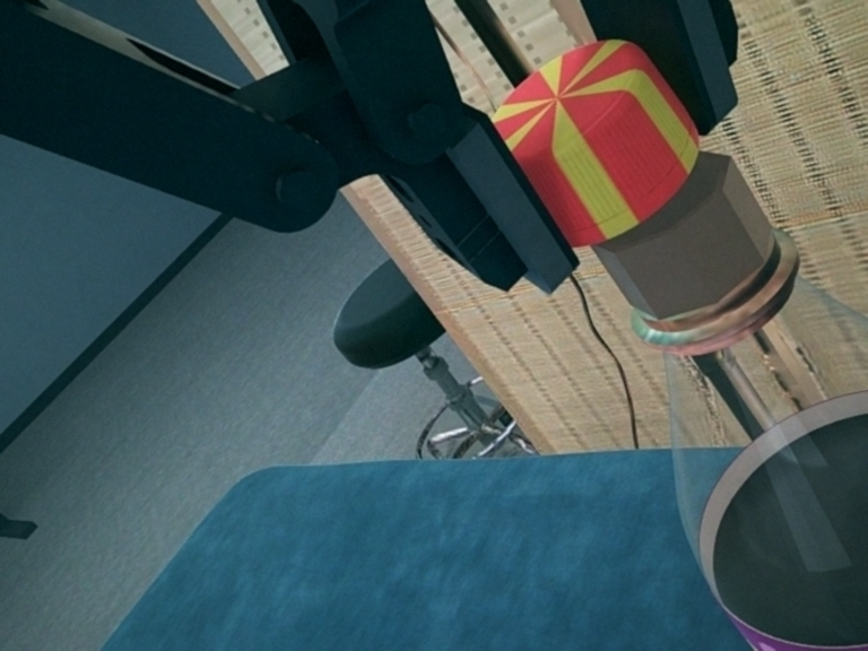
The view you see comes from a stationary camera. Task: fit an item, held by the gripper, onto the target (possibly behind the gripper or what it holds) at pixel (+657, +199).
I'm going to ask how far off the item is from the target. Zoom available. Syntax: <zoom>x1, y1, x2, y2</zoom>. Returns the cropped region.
<zoom>480, 10, 790, 320</zoom>
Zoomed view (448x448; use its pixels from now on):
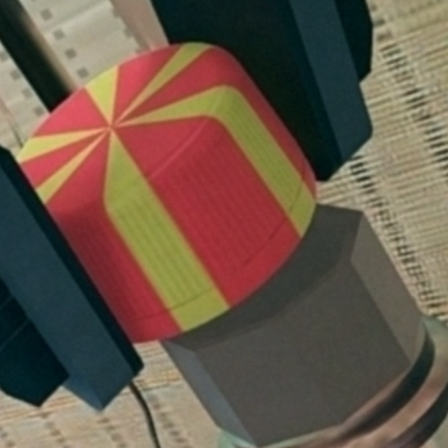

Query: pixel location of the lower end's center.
[188, 244]

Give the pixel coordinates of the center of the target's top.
[256, 274]

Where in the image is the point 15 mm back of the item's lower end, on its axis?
[124, 148]

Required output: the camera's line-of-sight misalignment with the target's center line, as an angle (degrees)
66°

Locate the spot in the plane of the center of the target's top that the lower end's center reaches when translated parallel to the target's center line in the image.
[210, 278]

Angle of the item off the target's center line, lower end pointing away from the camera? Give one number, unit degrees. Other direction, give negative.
11

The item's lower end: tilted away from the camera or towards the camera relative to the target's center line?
away

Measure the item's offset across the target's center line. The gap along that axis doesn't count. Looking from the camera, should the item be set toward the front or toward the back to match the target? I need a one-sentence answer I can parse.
It should be set toward the front.

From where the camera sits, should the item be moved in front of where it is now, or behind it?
in front

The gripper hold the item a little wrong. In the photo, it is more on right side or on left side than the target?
Left side

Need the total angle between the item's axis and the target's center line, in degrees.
11°
